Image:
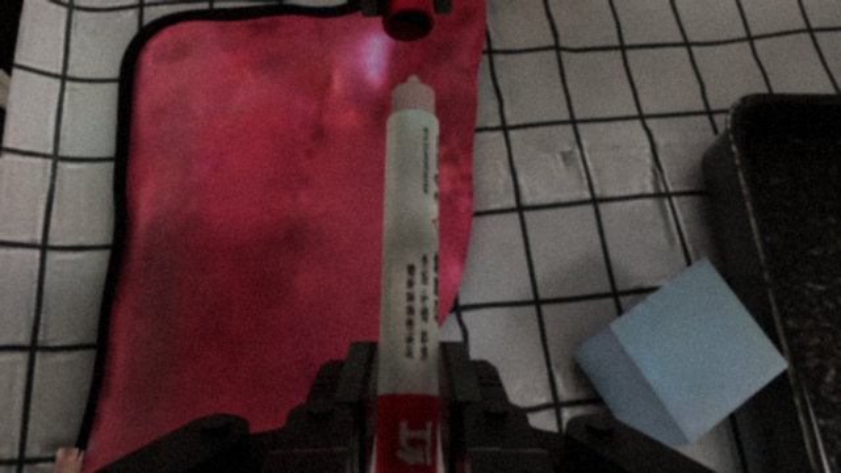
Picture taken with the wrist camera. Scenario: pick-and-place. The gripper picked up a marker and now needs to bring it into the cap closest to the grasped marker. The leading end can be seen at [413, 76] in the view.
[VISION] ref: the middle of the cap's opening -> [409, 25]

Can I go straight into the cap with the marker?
Not yet. Tilt the marker's tail end 5 deg right, pivoting on its leading end. Shift the marker 0.1 cm to the far side. Then slide it straight in.
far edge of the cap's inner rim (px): [410, 40]
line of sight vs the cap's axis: 51 deg
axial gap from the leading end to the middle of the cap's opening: 1.9 cm
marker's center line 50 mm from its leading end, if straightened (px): [426, 232]
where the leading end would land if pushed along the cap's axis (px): [409, 24]
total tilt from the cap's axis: 5 deg
